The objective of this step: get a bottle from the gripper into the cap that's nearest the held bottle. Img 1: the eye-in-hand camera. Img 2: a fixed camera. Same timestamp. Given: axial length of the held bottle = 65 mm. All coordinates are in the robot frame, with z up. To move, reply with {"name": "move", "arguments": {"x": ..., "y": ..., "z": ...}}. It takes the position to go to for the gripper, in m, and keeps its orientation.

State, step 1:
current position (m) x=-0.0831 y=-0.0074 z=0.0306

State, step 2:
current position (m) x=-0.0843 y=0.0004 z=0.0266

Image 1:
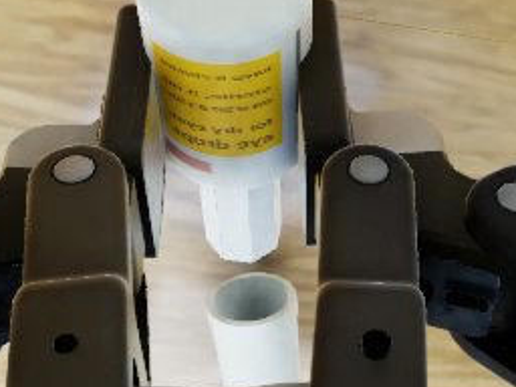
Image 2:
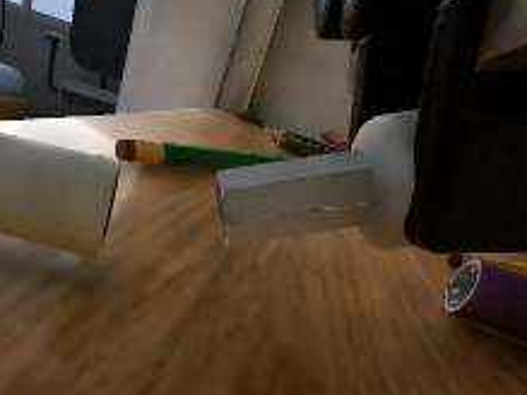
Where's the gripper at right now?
x=-0.0843 y=0.0004 z=0.0266
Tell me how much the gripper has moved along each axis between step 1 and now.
x=-0.0012 y=0.0078 z=-0.0040
